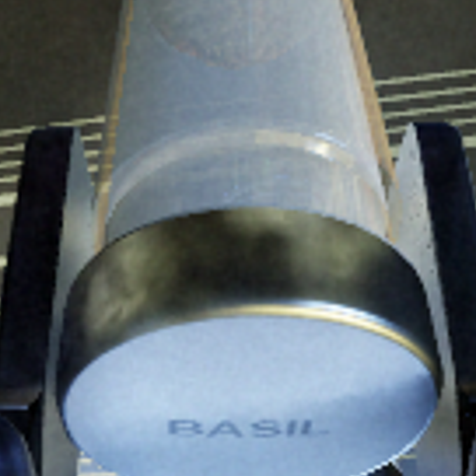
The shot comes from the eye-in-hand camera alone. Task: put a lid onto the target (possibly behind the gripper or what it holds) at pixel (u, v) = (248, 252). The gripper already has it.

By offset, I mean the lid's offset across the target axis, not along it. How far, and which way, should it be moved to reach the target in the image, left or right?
1 mm right

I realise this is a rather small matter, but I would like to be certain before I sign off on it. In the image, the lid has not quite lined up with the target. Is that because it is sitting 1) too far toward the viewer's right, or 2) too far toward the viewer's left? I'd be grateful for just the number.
2

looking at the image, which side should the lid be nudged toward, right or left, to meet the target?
right

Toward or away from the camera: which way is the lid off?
Toward the camera

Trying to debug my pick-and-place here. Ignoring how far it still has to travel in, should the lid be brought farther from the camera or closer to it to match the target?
Farther
